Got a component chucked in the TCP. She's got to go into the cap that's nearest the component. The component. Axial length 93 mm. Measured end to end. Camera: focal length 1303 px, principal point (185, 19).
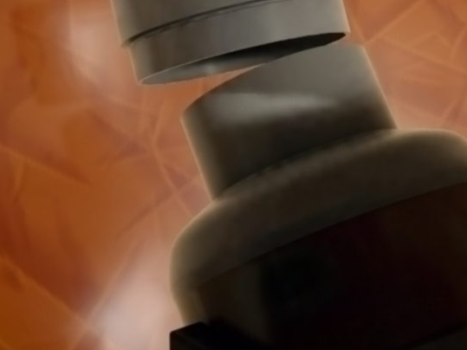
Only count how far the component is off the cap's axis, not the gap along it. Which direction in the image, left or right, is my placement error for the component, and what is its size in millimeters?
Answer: Right, 3.8 mm
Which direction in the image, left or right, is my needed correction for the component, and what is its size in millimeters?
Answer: Left, 3.8 mm
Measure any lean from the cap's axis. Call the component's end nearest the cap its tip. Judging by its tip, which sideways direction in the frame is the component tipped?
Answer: Left
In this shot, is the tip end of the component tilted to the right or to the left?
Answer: It's tilted to the left.
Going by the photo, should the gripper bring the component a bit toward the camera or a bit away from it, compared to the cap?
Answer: A bit away from the camera, 3.0 mm.
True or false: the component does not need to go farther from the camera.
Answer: False
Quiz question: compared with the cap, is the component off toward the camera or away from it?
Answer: Toward it
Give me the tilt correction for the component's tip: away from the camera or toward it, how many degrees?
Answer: Toward the camera, 9.6°
